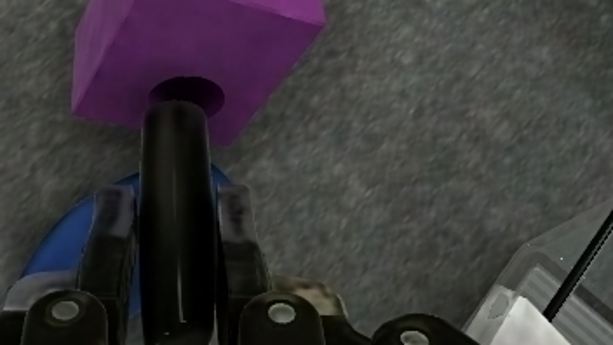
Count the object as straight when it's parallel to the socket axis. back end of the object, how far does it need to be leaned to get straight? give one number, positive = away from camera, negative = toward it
-5°
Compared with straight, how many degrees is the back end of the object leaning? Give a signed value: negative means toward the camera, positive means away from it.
+5°
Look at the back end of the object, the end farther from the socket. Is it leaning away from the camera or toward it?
Away
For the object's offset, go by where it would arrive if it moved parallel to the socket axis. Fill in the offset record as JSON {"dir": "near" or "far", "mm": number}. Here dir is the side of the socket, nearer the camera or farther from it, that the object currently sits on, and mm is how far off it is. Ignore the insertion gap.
{"dir": "near", "mm": 2}
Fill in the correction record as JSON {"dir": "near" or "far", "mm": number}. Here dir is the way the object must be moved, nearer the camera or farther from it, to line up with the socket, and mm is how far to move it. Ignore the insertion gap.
{"dir": "far", "mm": 2}
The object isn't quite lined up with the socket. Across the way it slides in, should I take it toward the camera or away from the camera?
away
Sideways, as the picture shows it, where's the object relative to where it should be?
Too far left
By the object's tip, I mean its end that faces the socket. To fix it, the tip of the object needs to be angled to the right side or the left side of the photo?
It needs to be angled to the left side.
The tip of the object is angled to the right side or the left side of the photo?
It is angled to the right side.
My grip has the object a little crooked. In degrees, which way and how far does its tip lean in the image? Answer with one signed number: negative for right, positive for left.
-2°
